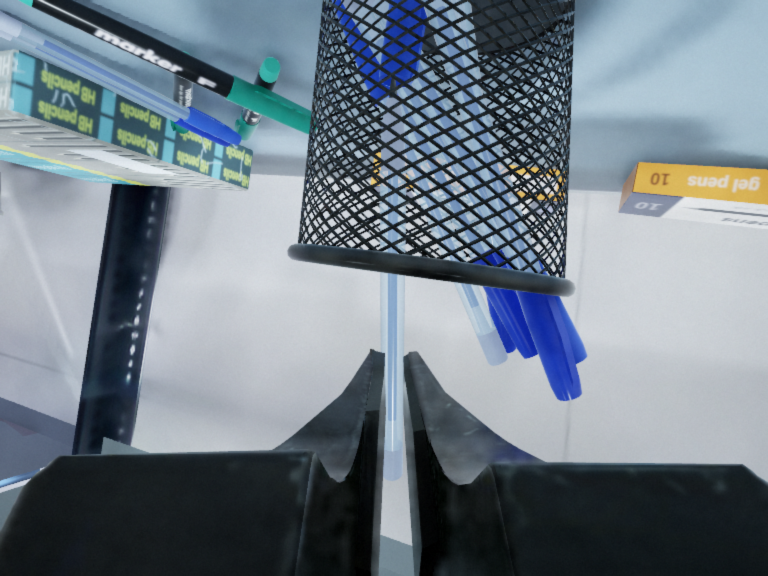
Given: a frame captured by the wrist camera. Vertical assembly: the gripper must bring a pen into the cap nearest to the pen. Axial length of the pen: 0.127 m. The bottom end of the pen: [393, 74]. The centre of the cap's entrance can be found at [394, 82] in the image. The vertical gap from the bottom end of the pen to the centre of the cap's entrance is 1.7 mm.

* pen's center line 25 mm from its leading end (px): [392, 170]
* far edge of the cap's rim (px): [394, 87]
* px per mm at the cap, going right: 3.5
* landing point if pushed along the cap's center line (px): [394, 67]
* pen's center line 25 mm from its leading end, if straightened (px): [380, 167]
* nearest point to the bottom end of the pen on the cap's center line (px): [393, 88]
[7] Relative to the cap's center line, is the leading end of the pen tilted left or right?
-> left
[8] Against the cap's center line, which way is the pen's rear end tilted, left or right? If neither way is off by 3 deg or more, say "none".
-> right
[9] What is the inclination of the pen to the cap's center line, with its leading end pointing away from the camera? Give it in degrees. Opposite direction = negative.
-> -14.4
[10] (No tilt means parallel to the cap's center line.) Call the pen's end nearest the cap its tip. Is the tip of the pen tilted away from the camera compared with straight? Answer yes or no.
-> no
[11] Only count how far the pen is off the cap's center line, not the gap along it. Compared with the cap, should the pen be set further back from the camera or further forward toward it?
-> Further back
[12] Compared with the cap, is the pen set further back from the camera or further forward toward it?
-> Further forward
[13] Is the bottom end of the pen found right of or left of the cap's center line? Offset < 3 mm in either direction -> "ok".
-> ok
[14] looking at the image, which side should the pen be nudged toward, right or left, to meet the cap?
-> right
